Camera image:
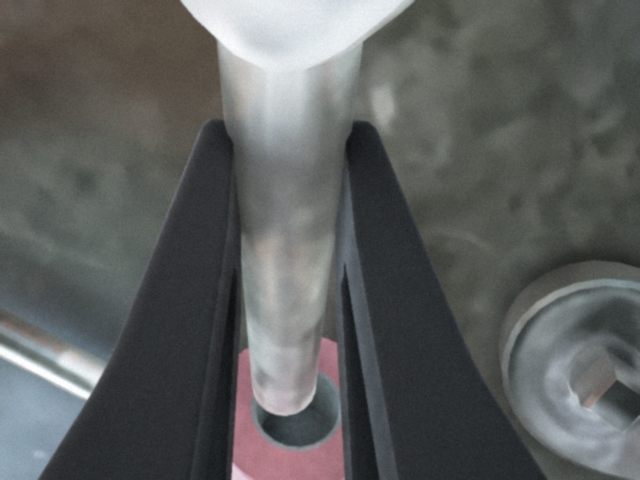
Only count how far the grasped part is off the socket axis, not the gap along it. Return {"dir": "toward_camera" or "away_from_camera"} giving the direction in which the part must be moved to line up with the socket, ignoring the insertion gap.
{"dir": "away_from_camera"}
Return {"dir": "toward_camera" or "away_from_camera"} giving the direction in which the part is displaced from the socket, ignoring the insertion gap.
{"dir": "toward_camera"}
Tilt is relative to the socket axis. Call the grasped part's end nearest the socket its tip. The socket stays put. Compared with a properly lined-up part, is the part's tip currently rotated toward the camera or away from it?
The tip is rotated 7° away from the camera.
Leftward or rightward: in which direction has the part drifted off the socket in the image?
Leftward
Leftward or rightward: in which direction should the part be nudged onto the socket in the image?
Rightward
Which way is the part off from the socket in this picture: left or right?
left
